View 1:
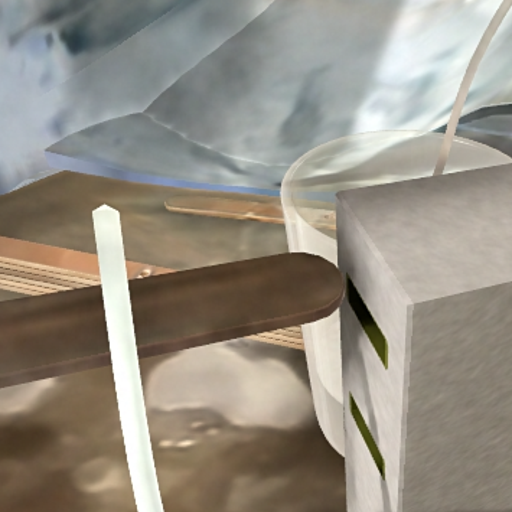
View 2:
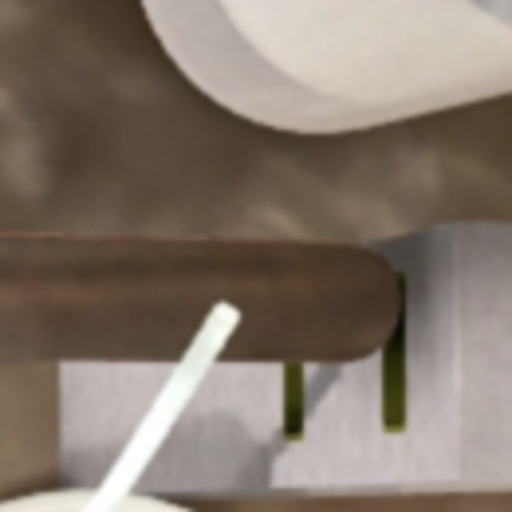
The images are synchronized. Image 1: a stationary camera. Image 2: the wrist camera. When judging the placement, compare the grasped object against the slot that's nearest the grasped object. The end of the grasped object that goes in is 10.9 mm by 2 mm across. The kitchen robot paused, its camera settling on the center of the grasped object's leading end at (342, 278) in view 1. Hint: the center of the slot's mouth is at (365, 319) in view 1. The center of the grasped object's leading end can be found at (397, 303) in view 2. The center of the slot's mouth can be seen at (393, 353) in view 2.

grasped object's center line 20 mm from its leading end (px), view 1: (171, 310)
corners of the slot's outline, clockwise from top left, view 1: (347, 274), (385, 340), (385, 366), (348, 301)
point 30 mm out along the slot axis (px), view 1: (102, 380)
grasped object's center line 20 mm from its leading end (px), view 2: (196, 299)
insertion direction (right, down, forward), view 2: [0.94, 0.01, 0.33]
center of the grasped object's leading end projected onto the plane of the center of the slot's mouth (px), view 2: (411, 303)
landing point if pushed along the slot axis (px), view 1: (353, 276)

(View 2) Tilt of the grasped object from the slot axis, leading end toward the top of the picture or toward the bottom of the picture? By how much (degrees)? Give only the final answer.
0 deg

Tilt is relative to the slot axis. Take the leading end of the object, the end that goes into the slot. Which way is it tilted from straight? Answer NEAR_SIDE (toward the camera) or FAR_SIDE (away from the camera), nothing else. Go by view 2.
FAR_SIDE

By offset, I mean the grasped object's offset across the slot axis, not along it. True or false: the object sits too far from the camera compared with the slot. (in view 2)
False

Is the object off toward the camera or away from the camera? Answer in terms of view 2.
toward the camera

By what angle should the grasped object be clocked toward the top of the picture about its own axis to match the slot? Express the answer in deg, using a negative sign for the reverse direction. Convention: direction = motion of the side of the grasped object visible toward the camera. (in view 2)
+7

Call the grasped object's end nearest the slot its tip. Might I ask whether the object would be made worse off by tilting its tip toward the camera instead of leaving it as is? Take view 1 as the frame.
No

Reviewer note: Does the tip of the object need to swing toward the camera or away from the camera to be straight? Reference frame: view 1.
The tip needs to swing 2° toward the camera.
